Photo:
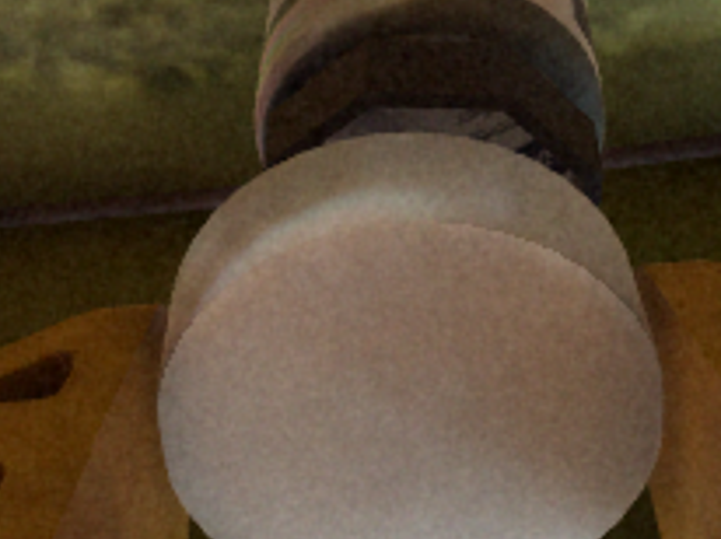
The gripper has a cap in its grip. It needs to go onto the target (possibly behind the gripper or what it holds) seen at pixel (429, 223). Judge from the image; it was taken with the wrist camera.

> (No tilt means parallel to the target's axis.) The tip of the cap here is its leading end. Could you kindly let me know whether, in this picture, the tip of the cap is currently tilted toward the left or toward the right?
The tip is tilted toward the left.

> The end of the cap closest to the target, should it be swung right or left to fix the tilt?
It should be swung right.

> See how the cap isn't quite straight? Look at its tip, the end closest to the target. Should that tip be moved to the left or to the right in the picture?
Right

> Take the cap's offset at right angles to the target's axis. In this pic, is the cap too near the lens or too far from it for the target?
Too near

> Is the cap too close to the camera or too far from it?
Too close

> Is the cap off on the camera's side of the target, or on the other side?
the camera's side

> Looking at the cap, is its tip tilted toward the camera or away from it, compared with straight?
away

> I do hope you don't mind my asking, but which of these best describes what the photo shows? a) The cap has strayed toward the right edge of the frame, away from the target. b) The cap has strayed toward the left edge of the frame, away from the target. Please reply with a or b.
b

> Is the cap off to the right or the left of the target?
It's off to the left.

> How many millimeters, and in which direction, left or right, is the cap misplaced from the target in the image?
2.0 mm, left
